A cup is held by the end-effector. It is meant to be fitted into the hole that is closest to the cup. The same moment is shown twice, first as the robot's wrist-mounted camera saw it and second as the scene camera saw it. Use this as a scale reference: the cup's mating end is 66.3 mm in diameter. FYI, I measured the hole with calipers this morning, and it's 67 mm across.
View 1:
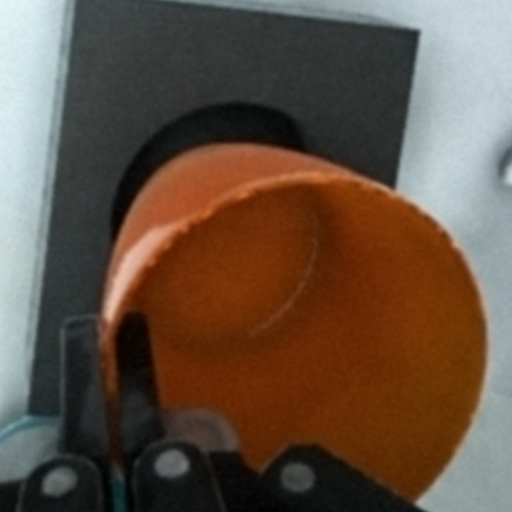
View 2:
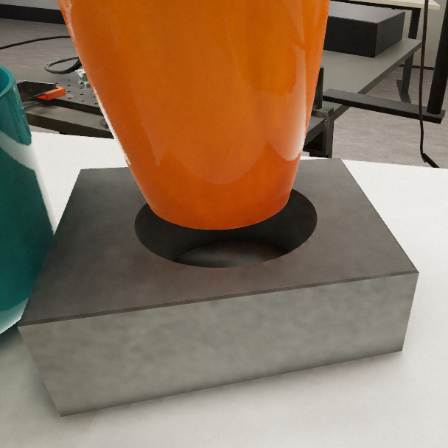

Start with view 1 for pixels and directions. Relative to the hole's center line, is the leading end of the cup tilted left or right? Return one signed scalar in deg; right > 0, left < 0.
0.3
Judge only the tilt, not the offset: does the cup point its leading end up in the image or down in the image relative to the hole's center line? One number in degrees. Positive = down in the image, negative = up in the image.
0.0
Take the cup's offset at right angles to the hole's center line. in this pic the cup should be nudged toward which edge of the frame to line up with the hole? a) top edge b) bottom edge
a
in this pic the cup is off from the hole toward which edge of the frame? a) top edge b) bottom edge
b
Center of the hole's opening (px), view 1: (231, 220)
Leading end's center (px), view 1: (219, 235)
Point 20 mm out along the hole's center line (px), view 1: (249, 245)
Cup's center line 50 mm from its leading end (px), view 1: (266, 311)
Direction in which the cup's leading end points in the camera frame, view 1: [-0.24, -0.14, 0.96]
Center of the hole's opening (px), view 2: (230, 215)
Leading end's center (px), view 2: (221, 196)
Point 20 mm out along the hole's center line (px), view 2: (226, 167)
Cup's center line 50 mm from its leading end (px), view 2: (208, 57)
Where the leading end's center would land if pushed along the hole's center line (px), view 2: (222, 209)
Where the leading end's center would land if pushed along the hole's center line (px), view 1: (214, 228)
